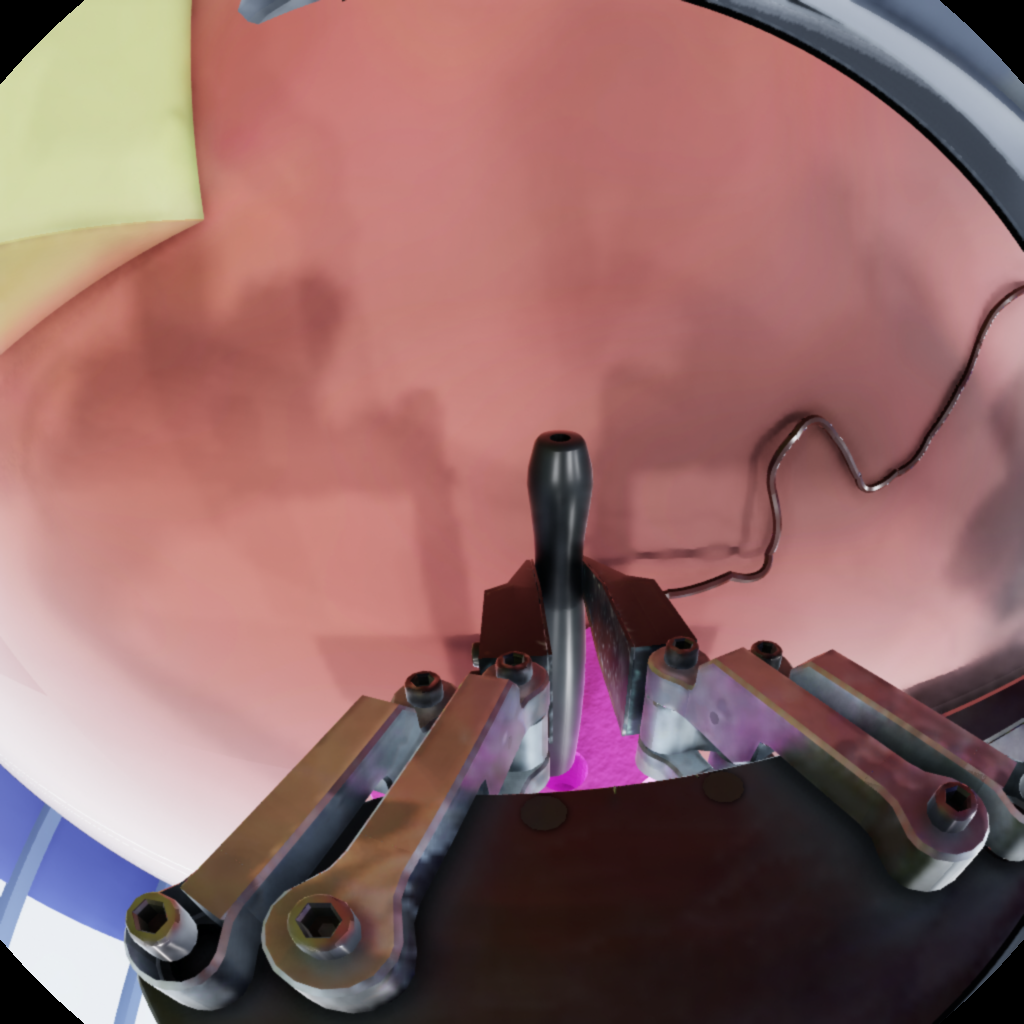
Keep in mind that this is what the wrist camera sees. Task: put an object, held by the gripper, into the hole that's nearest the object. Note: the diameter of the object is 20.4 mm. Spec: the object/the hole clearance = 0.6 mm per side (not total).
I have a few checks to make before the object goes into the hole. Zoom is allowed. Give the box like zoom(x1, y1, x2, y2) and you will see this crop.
zoom(460, 640, 660, 840)
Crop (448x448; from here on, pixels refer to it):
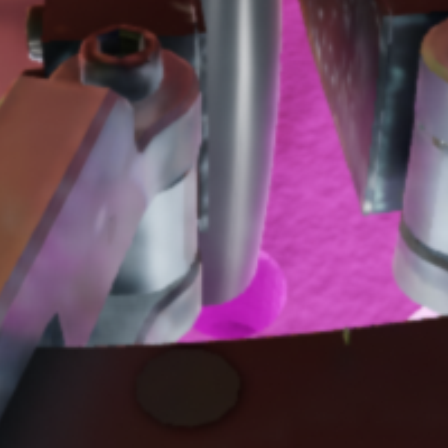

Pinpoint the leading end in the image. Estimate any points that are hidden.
[205, 264]

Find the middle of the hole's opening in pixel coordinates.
[230, 289]

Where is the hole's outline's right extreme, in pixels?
[287, 290]

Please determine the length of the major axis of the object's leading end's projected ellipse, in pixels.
102

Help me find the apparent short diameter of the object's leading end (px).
86

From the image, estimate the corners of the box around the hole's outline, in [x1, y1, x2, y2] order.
[173, 242, 287, 339]

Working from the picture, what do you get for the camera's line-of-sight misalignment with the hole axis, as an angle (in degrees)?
26

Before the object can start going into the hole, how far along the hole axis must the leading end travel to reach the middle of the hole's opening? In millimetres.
3.5 mm

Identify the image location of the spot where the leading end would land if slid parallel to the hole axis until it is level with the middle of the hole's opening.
[205, 272]

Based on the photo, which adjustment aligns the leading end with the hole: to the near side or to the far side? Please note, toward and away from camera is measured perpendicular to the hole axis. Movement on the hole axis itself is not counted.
near side

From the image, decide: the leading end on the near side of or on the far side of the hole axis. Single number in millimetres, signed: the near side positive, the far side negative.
-3.8
